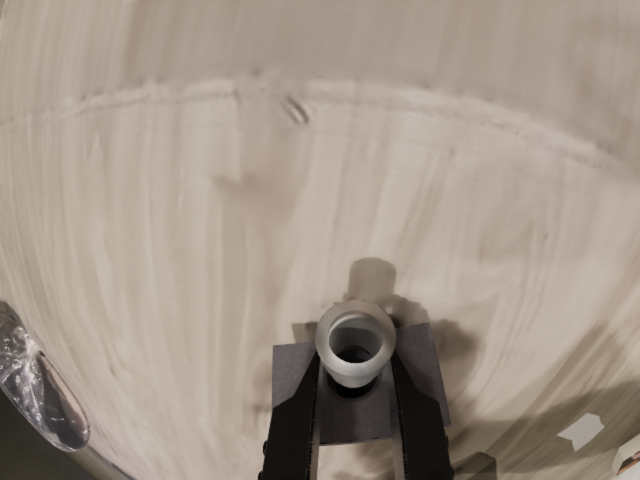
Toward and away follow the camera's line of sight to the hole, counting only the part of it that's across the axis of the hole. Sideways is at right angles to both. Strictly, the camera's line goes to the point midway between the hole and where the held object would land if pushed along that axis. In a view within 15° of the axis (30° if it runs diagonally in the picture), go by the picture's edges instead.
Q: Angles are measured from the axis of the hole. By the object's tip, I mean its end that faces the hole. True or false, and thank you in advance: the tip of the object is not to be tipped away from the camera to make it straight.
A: True
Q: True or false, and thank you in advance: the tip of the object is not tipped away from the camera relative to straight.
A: False
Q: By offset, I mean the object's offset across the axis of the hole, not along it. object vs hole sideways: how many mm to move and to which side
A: 2.7 mm, left
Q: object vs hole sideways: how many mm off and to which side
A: 2.7 mm, right
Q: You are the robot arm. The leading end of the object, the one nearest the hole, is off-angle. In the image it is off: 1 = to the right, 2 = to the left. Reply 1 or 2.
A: 2
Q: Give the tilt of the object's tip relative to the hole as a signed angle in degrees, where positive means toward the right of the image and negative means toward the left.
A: -5°
